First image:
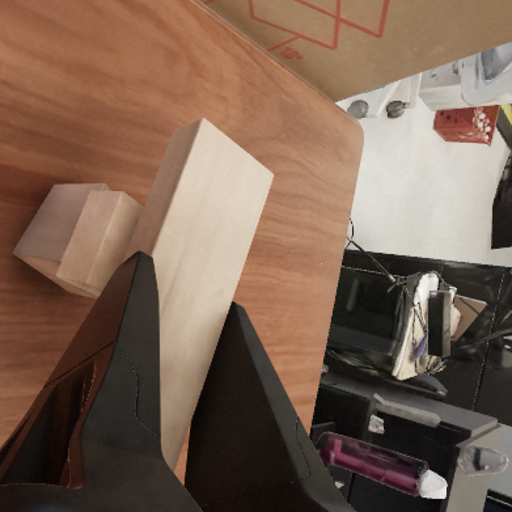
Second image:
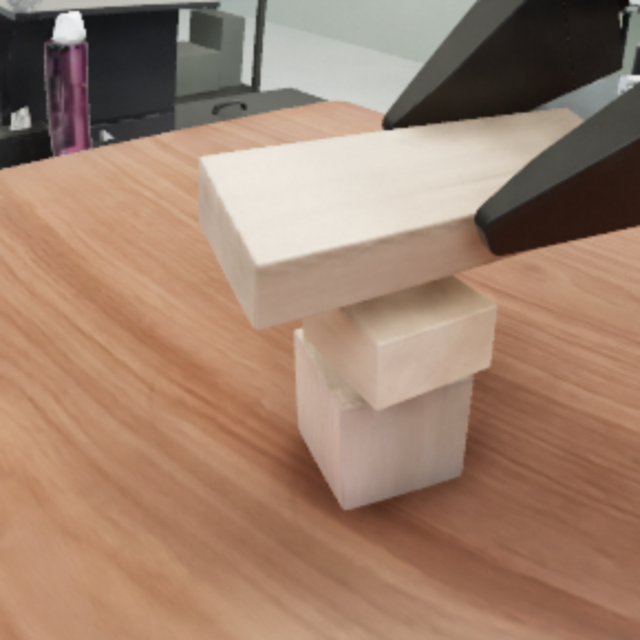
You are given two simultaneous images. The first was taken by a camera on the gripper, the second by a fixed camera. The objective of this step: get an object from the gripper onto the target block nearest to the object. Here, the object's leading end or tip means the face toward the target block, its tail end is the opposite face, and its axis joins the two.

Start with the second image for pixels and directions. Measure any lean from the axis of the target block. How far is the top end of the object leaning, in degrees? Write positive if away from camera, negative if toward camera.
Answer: -13°

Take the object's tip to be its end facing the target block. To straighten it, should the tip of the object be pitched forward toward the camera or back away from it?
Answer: The tip should be pitched forward toward the camera.

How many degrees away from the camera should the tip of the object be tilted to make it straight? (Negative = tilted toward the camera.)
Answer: -13°

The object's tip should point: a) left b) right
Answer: b

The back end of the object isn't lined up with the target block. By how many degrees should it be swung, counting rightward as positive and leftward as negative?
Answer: -6°

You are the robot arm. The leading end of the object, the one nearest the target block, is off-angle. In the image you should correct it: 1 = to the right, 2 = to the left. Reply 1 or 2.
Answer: 1

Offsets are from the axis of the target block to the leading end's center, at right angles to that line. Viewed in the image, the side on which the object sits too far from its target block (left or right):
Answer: Right

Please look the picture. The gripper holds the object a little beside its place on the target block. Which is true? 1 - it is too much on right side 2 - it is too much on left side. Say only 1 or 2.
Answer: 1

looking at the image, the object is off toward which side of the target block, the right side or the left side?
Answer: the right side

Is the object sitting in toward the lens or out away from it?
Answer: out

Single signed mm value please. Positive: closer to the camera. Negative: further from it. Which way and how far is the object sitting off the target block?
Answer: -7
